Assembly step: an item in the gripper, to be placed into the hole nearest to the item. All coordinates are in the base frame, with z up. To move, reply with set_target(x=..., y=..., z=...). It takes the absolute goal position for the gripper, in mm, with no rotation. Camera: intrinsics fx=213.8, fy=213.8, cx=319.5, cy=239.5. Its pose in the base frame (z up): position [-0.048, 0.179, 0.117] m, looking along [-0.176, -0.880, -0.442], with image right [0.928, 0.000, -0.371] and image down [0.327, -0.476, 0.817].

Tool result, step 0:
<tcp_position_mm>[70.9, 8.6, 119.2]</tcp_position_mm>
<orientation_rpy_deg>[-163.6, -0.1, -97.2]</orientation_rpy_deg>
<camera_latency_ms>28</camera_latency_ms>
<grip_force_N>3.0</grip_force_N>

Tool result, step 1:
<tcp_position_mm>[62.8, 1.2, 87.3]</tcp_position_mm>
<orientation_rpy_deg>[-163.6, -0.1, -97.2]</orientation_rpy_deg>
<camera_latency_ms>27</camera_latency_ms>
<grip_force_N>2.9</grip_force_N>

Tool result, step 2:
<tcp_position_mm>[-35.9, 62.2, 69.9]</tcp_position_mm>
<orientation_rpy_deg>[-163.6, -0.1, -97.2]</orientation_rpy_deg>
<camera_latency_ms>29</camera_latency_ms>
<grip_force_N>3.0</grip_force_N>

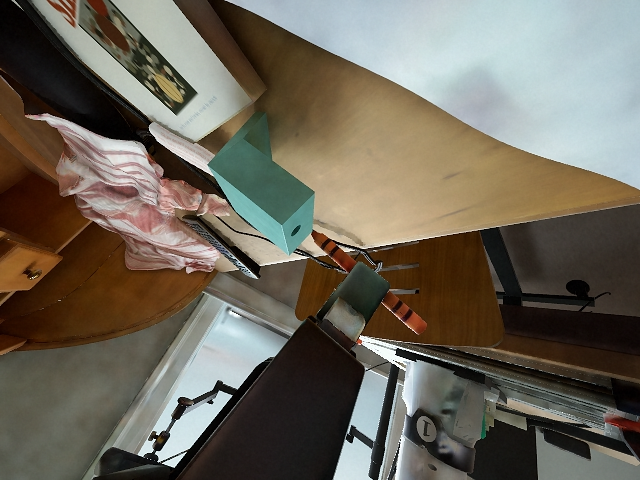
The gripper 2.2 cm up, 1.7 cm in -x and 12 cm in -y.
set_target(x=-52.9, y=-57.8, z=91.9)
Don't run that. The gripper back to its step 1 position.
set_target(x=62.8, y=1.2, z=87.3)
